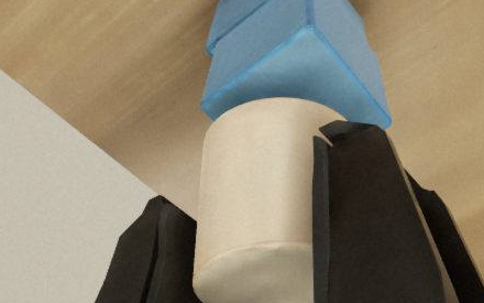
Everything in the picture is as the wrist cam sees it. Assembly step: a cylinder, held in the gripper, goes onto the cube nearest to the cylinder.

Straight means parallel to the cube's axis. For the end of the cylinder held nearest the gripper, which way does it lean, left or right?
right

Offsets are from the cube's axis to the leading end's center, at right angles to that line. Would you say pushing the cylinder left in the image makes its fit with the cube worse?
Yes

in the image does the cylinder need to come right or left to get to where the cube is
right

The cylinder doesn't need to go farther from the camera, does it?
No, it doesn't.

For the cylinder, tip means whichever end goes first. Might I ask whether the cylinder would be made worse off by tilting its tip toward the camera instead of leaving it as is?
Yes

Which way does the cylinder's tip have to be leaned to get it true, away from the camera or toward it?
Away

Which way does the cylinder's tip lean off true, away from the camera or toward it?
Toward
